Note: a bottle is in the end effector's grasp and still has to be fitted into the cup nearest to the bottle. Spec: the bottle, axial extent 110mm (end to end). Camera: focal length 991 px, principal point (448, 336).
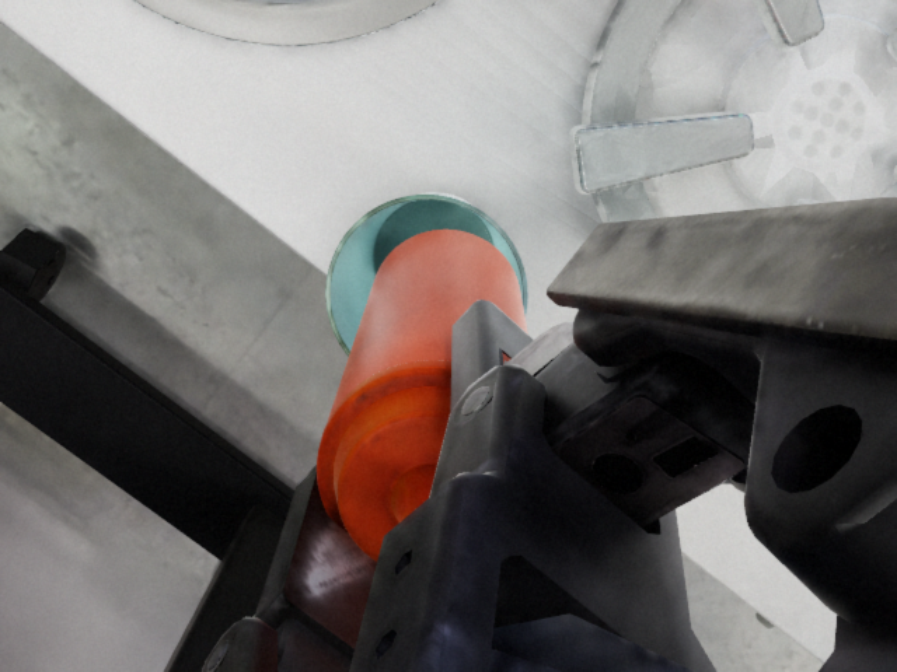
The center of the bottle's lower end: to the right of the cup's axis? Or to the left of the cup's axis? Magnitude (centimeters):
0.46 cm right
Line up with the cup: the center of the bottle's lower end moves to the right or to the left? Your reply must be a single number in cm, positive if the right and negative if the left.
-0.46
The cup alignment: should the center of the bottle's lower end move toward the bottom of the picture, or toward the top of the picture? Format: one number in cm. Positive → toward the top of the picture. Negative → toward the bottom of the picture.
0.01
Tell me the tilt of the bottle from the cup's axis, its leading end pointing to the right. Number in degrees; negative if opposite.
0.5
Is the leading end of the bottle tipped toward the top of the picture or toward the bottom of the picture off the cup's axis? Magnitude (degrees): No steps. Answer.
7.5 degrees up
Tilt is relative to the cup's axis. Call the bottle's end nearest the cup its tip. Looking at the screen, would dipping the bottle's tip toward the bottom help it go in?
Yes
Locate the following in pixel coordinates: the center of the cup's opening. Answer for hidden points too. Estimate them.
(426, 296)
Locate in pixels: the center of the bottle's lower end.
(446, 300)
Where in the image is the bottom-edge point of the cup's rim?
(427, 390)
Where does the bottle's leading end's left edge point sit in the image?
(371, 300)
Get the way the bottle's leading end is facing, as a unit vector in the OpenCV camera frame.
[0.02, -0.34, 0.94]
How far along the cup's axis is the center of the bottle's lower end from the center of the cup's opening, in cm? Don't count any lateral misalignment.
Unclear from nearly end-on: about 0.20 to 2.60 cm. A look from the side would help.
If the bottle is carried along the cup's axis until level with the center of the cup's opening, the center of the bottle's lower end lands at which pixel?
(446, 297)
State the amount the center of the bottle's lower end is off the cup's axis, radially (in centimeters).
0.46
